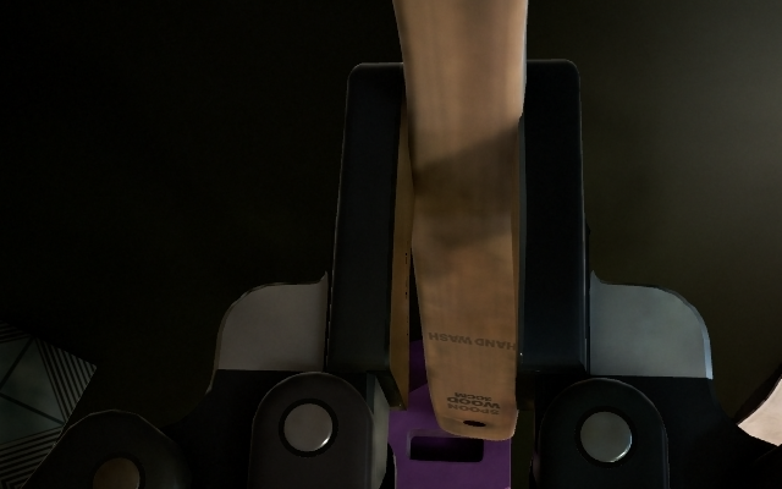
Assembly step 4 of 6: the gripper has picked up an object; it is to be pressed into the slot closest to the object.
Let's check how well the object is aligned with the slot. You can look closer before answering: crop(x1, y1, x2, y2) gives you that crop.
crop(360, 219, 630, 489)
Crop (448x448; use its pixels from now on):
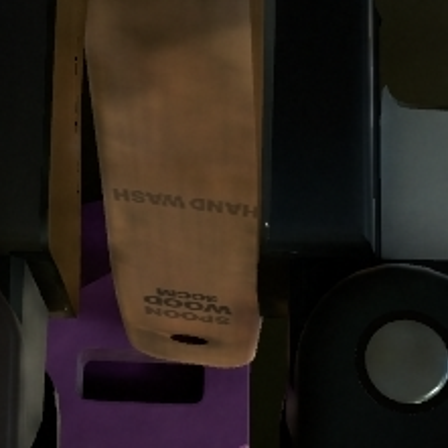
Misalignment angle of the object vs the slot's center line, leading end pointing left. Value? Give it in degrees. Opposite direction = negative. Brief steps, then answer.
Leading end at [193, 343]
50 mm back along its center line: [190, 270]
If it were straight, that would be at [186, 273]
The difference has a component of 4.2 px right
At about 7.06 px/mm, that's 4.2 / 7.06 = 0.6 mm
Its back end leans asin(0.6 / 50) = 1° that way, so its leading end points left
Answer: 1
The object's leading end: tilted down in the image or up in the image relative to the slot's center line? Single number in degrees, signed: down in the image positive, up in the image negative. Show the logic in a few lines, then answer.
Leading end at [193, 343]
50 mm back along its center line: [190, 270]
If it were straight, that would be at [186, 273]
The difference has a component of 2.6 px up in the image
At about 6.91 px/mm, that's 2.6 / 6.91 = 0.4 mm
Its back end leans asin(0.4 / 50) = 0° that way
Answer: 0
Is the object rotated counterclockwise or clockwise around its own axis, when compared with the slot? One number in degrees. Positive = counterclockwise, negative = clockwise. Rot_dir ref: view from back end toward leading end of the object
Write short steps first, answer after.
Across its leading end, its midline runs from [158, 338] to [229, 348]
Matched to the slot, that would run from [158, 342] to [229, 345]
So it's rolled about 6° clockwise
Answer: -6
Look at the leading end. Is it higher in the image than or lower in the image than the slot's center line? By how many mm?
Higher, 2.6 mm
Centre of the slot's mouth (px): [139, 375]
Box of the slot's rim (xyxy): [75, 347, 204, 403]
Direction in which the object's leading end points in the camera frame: [0.10, 0.39, 0.91]
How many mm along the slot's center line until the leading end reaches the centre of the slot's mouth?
Can't tell exactly from nearly end-on: probably 5 to 34 mm. A look from the side would settle it.
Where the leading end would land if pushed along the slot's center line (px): [195, 360]
